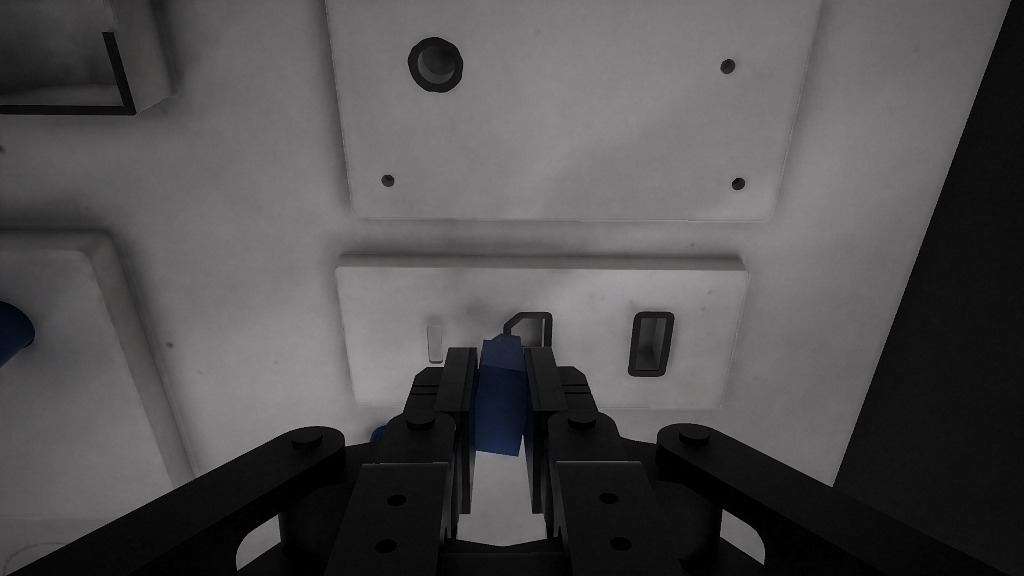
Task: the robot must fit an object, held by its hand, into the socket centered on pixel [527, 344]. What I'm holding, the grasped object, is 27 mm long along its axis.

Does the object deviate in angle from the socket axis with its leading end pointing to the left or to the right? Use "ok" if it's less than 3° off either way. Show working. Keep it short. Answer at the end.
Leading end at [500, 365]
20 mm back along its center line: [500, 398]
If it were straight, that would be at [498, 416]
The difference has a component of 2.3 px to the right
At about 4.26 px/mm, that's 2.3 / 4.26 = 0.5 mm
Its tail end leans asin(0.5 / 20) = 1° that way, so its leading end points to the left
Answer: ok
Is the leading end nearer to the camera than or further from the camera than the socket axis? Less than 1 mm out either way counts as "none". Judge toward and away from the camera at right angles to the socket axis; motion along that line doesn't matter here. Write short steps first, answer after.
Leading end at [500, 365], socket at [527, 344]
Gap along the axis ≈ 21.6 mm
Pushed straight in, it lands at [501, 319]
Its miss has a component of 24.4 px nearer to the camera
Scale that way ≈ 2.8 px/mm
Offset = 24.4 / 2.8 = 8.7 mm
Answer: Nearer
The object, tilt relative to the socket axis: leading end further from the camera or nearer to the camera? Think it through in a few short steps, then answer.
If it were straight, the object would be seen about 37° from end-on
It's seen about 23° from end-on
Its tail end leans 37 - 23 = 14° nearer to the camera, so its leading end points further from the camera
Answer: Further
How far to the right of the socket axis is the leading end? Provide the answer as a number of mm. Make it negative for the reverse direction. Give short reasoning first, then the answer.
Leading end at [500, 365], socket at [527, 344]
Gap along the axis ≈ 21.6 mm
Pushed straight in, it lands at [501, 319]
Its miss has a component of 25.8 px to the left
Scale that way ≈ 3.39 px/mm
Offset = 25.8 / 3.39 = 7.6 mm
Answer: -7.6
